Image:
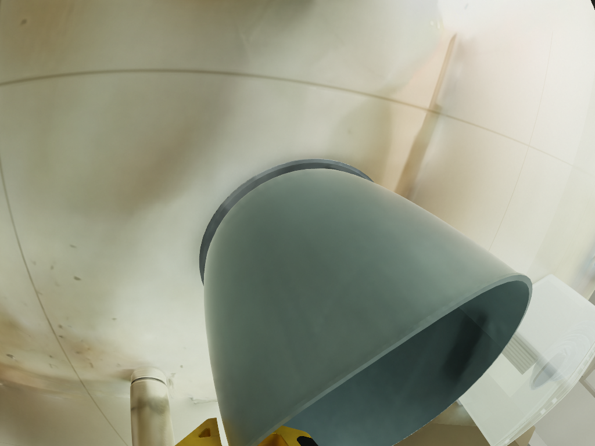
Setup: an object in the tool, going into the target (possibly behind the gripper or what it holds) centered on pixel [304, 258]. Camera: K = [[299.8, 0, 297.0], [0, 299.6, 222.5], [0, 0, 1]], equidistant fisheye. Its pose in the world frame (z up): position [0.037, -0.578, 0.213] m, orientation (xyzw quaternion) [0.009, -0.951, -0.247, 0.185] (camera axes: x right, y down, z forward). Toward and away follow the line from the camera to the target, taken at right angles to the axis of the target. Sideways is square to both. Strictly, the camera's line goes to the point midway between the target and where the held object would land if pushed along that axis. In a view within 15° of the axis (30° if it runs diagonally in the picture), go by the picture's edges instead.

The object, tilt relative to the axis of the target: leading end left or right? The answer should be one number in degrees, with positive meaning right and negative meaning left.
-1

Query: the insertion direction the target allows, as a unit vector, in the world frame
[0.00, 0.00, -1.00]

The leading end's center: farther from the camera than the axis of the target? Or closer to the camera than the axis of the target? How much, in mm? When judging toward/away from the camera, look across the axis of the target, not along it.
closer, 12.2 mm

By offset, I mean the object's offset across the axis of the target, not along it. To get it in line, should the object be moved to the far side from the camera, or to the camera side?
To the far side from the camera, 12.2 mm.

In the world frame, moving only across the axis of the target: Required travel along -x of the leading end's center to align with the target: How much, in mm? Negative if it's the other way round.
8.2

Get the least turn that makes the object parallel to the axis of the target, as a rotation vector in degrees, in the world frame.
[0, 1, 0]

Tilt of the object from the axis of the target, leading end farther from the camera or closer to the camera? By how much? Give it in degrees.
closer, 1°

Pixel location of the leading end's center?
(302,258)

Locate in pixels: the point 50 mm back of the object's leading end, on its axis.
(329,299)

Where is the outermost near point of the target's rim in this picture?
(255,179)

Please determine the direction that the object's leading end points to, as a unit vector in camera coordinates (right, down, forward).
[-0.36, -0.48, 0.80]

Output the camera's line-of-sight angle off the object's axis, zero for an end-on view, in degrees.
43°

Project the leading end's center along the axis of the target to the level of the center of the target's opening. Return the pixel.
(297,250)

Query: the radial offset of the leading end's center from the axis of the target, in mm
12.4 mm
